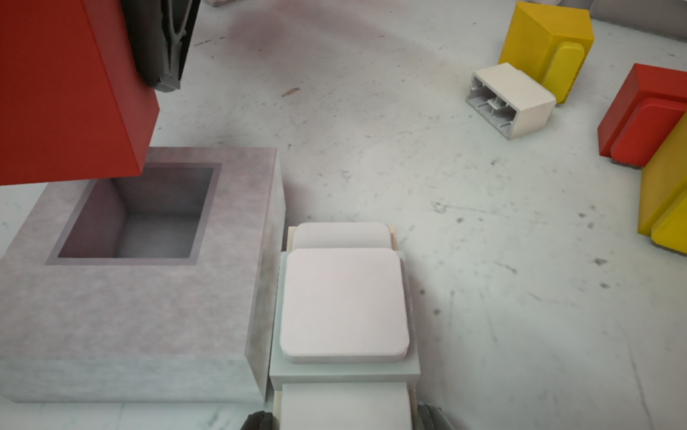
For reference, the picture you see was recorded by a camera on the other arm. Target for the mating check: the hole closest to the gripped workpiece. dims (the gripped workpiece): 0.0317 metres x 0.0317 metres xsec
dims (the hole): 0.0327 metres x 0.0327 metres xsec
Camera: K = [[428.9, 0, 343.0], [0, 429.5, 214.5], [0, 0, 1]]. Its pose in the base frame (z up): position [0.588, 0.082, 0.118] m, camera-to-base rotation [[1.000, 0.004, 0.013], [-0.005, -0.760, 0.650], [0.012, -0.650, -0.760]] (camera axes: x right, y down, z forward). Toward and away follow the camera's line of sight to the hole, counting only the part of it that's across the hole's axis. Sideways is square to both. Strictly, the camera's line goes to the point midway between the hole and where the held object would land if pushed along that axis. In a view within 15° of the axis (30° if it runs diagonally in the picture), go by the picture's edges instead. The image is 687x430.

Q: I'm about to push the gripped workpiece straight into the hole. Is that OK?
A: Not yet. Tilt the gripped workpiece's top 6 deg left and 6 deg toward the camera, pivoting on its lower end. Twist it 10 deg clockwise, as seen from its top. Shift the gripped workpiece 4.8 mm right and 9.2 mm toward the camera. Then guide it straight in.
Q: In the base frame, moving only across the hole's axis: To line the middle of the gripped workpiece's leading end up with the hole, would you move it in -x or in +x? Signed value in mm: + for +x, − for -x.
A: 9.3
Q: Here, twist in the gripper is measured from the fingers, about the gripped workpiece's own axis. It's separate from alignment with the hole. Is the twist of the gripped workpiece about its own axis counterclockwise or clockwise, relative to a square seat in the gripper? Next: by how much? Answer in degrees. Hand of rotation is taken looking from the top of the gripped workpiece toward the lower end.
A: Counterclockwise, 10 deg
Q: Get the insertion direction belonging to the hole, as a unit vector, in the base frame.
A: [0.00, 0.00, -1.00]
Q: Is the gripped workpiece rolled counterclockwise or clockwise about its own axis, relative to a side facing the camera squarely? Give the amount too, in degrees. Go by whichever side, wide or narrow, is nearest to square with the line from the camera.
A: Clockwise, 24 deg
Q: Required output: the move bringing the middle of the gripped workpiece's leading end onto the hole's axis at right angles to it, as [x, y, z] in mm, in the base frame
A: [9.3, -4.6, 0.0]
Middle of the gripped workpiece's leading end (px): (84, 143)
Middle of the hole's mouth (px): (142, 208)
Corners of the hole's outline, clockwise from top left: (103, 167), (214, 167), (189, 258), (56, 257)
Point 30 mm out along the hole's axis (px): (96, 118)
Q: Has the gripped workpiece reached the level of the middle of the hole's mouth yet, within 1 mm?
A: No
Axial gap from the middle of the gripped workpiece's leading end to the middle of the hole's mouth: 19.0 mm
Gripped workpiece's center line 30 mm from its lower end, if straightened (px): (14, 22)
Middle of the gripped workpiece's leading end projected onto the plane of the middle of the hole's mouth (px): (114, 196)
